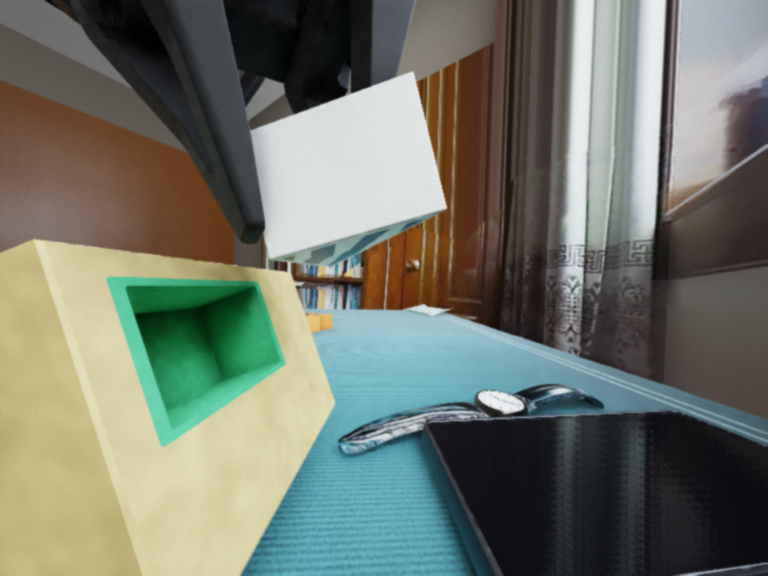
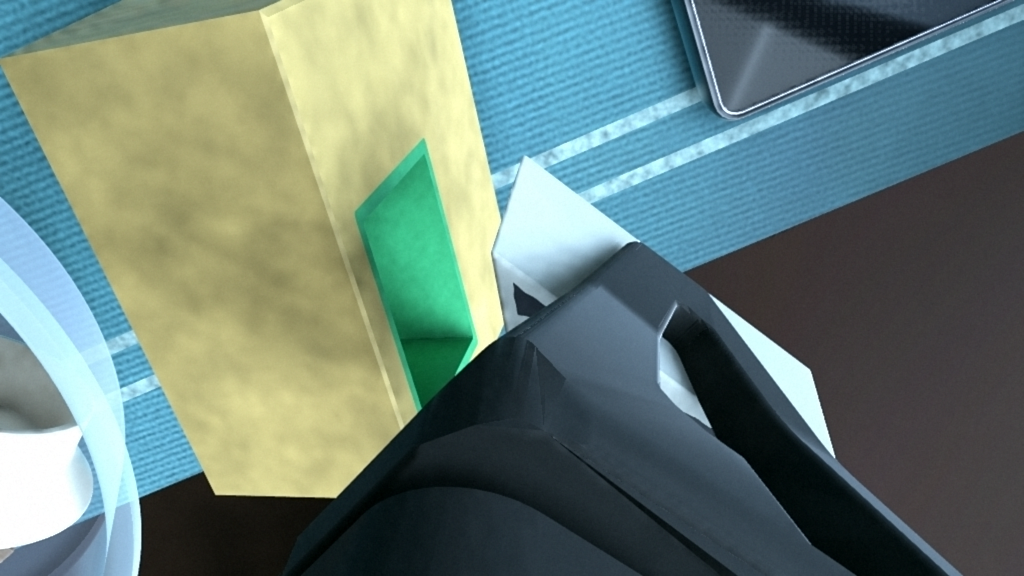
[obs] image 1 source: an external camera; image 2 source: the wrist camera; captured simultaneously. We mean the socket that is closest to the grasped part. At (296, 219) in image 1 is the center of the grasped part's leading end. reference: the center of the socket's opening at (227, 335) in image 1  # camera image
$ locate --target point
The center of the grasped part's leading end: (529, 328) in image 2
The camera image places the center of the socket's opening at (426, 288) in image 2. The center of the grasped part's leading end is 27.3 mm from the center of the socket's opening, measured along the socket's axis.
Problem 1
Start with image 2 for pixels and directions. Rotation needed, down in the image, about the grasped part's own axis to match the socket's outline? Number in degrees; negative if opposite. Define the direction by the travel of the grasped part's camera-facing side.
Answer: -2
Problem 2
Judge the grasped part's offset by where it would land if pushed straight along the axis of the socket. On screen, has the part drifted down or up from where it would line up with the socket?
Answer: Down
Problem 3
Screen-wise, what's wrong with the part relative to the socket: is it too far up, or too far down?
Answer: It's too far down on the screen.
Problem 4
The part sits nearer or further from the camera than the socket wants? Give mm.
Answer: Nearer, 27.2 mm.
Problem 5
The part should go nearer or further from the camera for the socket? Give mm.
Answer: Further, 27.2 mm.
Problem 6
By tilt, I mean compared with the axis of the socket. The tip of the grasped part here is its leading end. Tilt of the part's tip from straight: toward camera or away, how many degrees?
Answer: Toward, 6°
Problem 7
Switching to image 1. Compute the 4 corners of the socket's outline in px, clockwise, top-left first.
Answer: (124, 285), (255, 286), (281, 361), (172, 430)
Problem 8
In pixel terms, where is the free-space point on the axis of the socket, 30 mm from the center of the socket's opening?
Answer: (324, 300)
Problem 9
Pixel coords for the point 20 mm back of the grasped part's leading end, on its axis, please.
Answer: (357, 201)
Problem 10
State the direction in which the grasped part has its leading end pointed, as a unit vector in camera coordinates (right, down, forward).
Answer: [-0.96, 0.24, 0.12]
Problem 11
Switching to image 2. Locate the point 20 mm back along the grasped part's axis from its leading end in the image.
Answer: (674, 321)
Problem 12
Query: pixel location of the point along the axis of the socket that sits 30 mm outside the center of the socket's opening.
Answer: (586, 278)
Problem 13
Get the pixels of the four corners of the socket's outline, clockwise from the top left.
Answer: (424, 152), (473, 337), (428, 429), (362, 222)
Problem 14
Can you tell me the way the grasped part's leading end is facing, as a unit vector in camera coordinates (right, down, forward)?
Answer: [-0.98, 0.05, 0.20]
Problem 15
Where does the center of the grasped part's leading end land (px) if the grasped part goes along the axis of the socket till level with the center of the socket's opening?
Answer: (356, 335)
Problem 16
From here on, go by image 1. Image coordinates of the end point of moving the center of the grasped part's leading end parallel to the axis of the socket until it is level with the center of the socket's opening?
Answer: (217, 249)
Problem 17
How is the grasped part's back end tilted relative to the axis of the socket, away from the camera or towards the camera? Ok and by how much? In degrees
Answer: 4° towards
